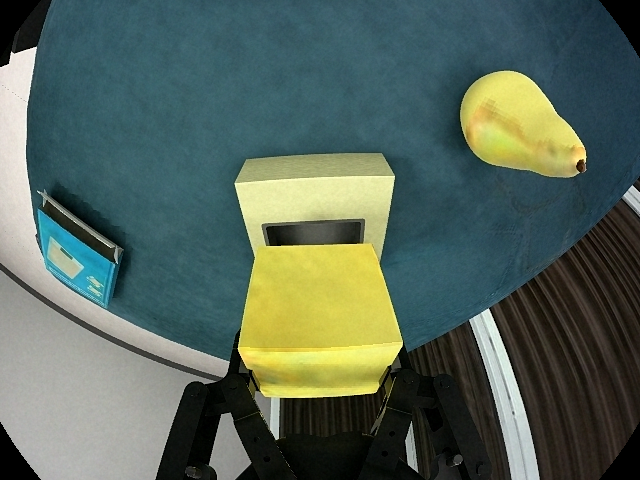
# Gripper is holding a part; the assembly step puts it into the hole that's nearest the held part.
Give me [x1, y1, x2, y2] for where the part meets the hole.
[110, 140, 430, 460]
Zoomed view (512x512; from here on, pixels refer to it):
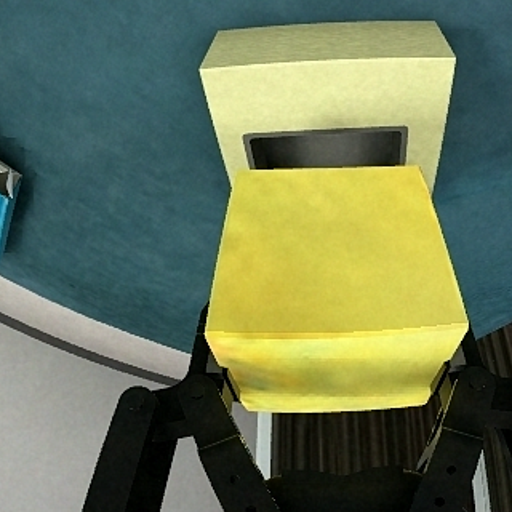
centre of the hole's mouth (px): (328, 187)
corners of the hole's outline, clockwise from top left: (248, 137), (403, 130), (392, 225), (270, 231)
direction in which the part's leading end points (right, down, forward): [-0.04, -0.62, 0.78]
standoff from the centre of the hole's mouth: 0.0386 m
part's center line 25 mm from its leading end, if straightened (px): (331, 277)
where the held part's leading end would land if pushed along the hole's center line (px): (328, 165)
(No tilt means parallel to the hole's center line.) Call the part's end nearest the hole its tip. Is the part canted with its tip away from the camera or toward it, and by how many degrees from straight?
Tip away from the camera, 4.3°
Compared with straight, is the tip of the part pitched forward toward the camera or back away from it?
The tip is pitched back away from the camera.
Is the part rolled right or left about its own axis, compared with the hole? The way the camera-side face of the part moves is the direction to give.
right
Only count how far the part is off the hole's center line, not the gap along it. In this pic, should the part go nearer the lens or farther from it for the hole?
Farther
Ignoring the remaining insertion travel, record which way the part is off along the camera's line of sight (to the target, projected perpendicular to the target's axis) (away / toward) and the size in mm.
Toward, 15.8 mm
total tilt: 4.3 degrees
